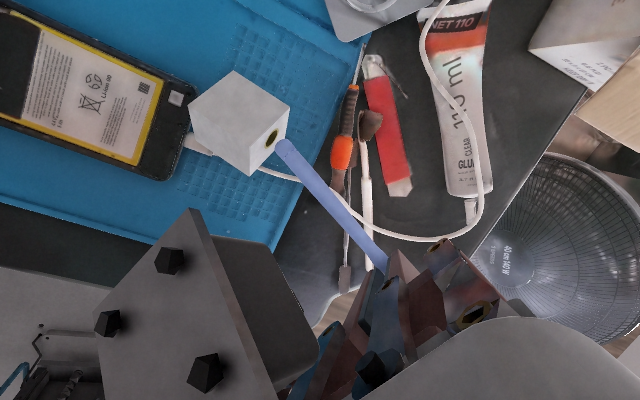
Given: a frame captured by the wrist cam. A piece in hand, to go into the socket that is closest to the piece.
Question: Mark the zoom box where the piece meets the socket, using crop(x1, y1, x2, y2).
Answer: crop(230, 100, 330, 200)
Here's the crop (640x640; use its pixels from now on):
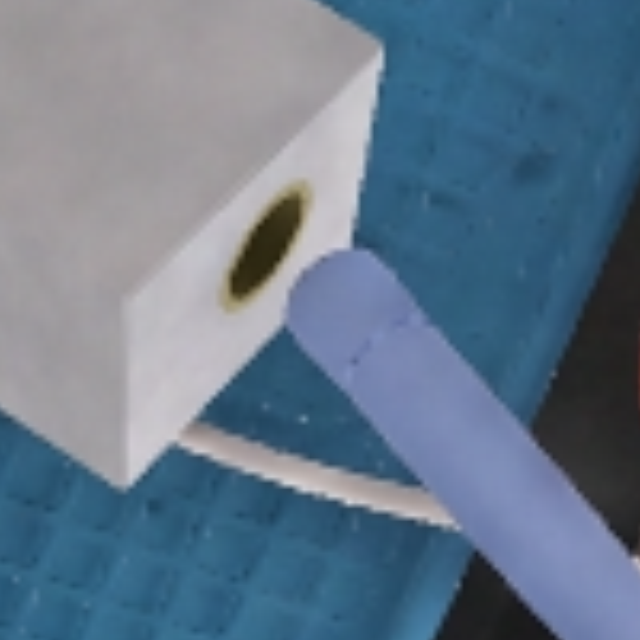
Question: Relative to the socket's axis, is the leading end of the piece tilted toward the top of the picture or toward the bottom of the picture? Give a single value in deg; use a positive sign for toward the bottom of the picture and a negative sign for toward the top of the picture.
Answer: -14
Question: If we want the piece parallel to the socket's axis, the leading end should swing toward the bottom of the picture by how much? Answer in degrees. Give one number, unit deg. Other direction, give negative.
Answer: +14
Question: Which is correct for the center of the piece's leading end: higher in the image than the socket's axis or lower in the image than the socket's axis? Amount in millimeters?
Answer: 0 mm
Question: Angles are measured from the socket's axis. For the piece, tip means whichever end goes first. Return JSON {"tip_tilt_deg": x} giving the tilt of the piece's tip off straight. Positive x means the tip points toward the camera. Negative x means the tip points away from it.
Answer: {"tip_tilt_deg": -14}
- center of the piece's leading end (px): (323, 282)
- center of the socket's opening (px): (266, 247)
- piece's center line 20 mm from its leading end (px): (448, 427)
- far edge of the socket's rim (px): (283, 257)
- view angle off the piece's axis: 60°
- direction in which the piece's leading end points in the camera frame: [-0.62, -0.73, 0.30]
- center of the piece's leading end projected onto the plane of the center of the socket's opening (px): (268, 246)
